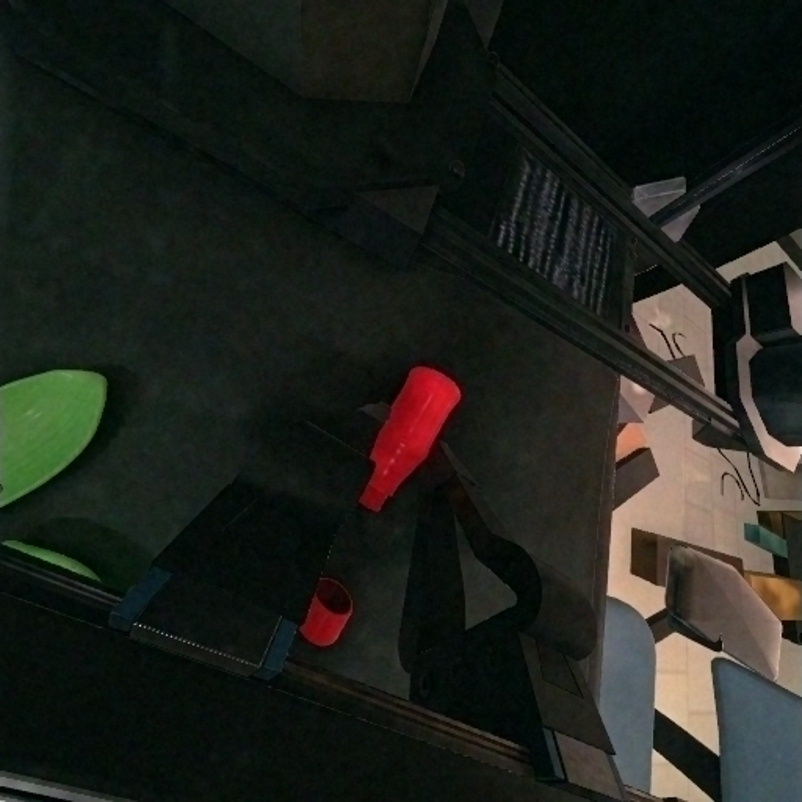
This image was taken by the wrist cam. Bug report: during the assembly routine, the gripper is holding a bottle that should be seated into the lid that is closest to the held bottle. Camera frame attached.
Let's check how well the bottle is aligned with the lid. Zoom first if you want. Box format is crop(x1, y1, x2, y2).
crop(210, 380, 490, 660)
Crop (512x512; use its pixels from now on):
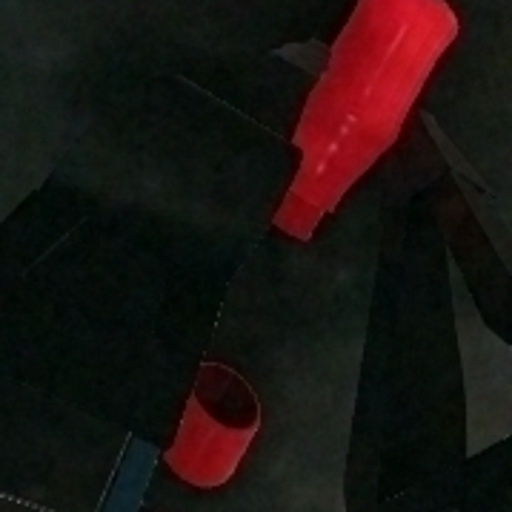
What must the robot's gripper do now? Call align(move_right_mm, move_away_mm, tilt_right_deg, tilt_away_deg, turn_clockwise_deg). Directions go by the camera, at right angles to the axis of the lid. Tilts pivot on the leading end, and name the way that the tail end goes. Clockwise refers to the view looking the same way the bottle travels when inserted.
align(9.3, -2.9, 1, -1, 0)
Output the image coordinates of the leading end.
[284, 223]
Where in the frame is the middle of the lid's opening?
[225, 394]
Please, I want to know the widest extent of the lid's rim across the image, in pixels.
76 px
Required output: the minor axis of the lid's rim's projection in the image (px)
46 px
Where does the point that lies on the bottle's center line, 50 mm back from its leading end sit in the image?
[379, 62]
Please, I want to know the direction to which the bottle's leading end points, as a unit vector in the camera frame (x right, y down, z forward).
[-0.52, 0.83, -0.20]
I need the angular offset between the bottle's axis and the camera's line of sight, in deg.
78 degrees
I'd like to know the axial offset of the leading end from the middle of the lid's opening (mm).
38.1 mm
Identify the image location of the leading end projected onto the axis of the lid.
[312, 246]
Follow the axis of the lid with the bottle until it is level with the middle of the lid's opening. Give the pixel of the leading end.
[198, 364]
